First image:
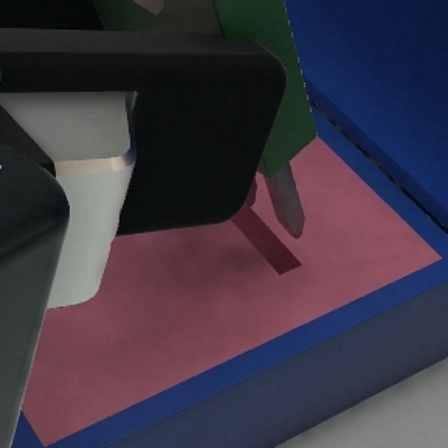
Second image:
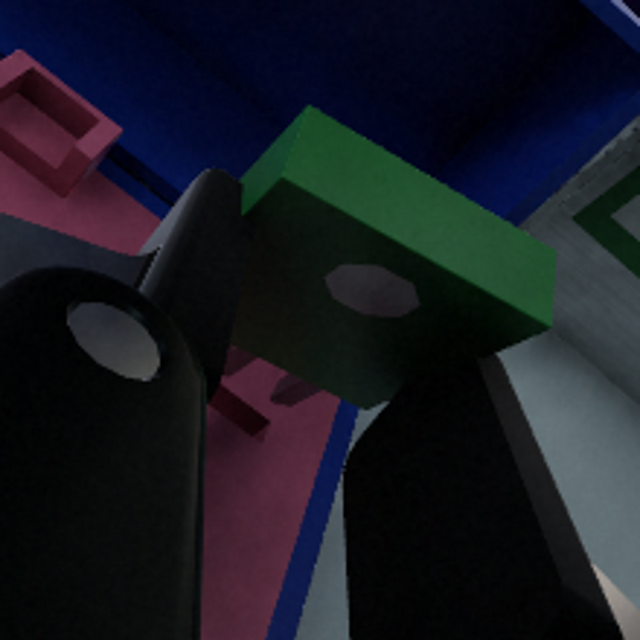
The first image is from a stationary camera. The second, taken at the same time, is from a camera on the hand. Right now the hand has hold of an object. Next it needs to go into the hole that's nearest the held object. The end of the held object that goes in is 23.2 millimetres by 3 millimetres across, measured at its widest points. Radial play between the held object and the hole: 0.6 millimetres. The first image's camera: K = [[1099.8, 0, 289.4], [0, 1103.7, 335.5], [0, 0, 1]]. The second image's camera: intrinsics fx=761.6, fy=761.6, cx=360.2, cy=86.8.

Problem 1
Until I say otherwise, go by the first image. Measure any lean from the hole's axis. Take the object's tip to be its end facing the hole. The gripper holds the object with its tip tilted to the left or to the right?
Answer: The tip is tilted to the right.

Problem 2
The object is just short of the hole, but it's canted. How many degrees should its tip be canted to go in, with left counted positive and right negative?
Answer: +14°

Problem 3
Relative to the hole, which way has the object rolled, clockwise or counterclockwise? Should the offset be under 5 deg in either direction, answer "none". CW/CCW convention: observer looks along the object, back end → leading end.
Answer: counterclockwise

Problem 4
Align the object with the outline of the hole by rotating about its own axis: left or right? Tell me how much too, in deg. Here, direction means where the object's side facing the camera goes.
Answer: 11 deg left

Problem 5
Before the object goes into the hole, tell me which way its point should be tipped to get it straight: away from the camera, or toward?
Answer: Toward

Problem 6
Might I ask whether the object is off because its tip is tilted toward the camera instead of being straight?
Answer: No

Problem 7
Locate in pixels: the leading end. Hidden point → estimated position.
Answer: (250, 203)

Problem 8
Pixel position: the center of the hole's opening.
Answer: (245, 219)

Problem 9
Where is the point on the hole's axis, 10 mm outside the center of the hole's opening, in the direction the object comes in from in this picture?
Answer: (246, 168)

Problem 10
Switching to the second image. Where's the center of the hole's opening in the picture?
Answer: (199, 382)

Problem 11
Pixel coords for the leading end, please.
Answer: (213, 370)

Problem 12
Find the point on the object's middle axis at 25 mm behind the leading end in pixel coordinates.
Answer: (292, 314)

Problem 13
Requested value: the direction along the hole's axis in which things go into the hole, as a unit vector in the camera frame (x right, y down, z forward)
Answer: [-0.61, 0.65, 0.47]

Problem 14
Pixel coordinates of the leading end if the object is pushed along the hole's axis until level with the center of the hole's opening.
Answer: (202, 380)

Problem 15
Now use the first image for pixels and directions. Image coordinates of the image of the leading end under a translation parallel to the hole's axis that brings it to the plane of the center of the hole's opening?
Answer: (249, 219)
